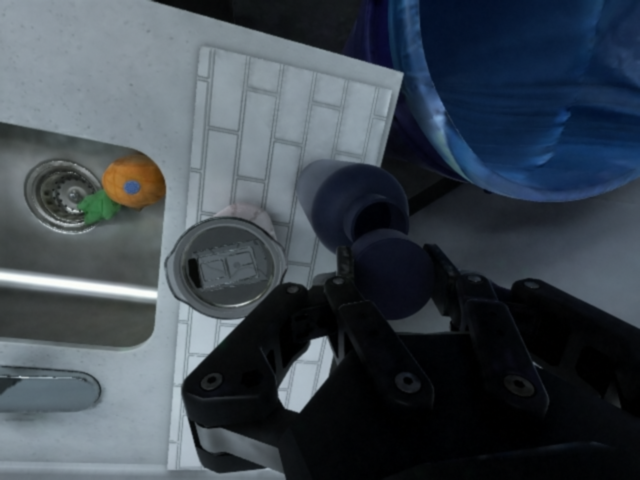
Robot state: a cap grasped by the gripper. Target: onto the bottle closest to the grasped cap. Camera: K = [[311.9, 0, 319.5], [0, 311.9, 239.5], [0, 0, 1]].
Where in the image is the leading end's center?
(382, 264)

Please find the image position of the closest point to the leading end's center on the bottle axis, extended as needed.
(388, 234)

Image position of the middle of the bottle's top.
(380, 228)

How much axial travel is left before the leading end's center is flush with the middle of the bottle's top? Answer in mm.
14.5 mm

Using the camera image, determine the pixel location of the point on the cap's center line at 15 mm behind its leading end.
(387, 273)

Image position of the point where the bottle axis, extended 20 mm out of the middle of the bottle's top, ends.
(392, 237)

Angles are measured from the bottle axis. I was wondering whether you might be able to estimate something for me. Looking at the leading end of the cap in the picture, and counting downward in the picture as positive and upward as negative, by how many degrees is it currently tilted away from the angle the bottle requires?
+3°

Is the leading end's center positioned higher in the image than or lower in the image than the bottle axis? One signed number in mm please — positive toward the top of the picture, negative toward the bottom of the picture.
-17.6

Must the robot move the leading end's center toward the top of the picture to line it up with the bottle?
Yes

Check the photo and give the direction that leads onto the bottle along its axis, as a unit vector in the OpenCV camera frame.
[-0.14, -0.27, 0.95]

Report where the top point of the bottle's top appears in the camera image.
(382, 197)

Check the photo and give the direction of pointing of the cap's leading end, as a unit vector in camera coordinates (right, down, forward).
[0.03, -0.21, 0.98]

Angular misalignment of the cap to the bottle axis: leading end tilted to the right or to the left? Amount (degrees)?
10° right

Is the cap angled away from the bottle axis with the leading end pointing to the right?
Yes

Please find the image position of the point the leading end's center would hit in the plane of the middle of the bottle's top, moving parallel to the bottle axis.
(375, 256)

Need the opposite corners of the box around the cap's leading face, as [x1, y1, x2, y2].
[345, 228, 420, 299]

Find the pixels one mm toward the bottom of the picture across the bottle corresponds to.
1.6
